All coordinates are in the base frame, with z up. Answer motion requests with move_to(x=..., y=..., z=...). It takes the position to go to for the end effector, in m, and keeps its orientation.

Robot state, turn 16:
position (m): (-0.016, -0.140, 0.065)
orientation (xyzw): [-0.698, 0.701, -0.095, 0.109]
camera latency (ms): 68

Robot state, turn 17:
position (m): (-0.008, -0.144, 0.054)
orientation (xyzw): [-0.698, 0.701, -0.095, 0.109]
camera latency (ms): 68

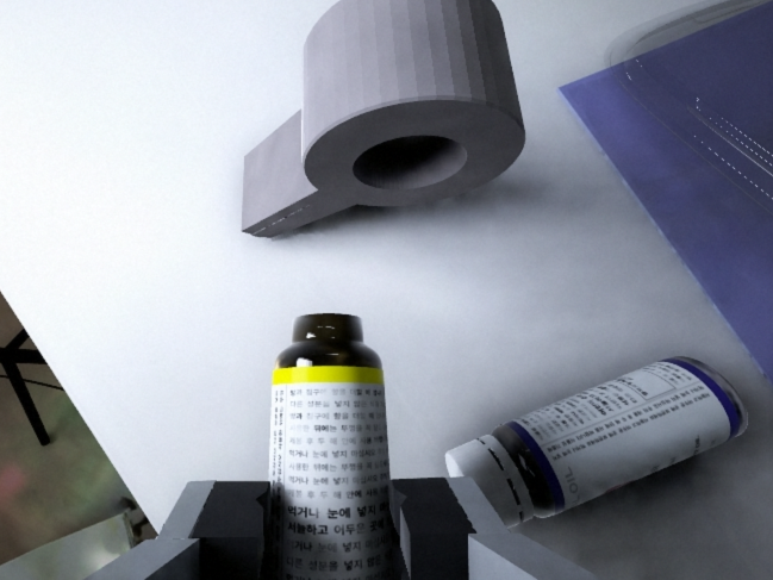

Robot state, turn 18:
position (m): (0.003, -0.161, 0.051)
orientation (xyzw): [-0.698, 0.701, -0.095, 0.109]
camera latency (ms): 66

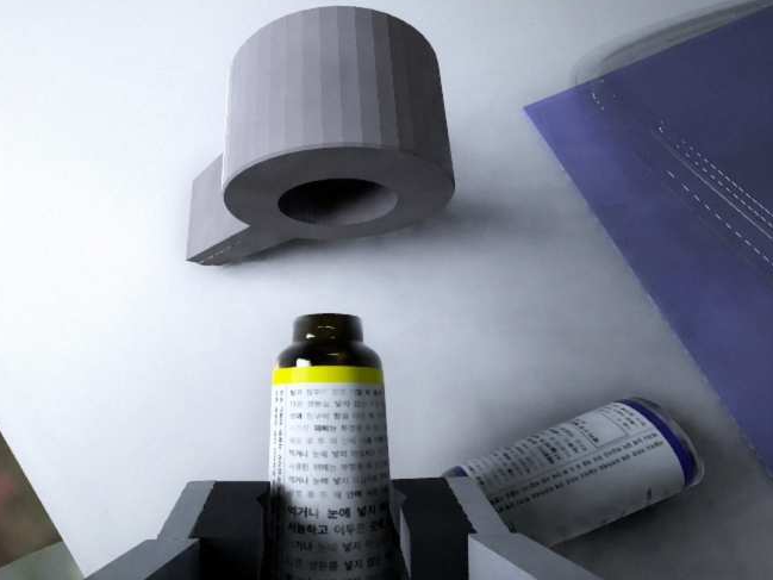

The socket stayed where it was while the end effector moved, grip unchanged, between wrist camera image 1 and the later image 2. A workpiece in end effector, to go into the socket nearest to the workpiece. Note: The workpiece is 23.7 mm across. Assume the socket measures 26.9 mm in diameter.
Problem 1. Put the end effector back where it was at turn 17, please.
move_to(x=-0.008, y=-0.144, z=0.054)
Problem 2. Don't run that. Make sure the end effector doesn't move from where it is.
move_to(x=0.003, y=-0.161, z=0.051)
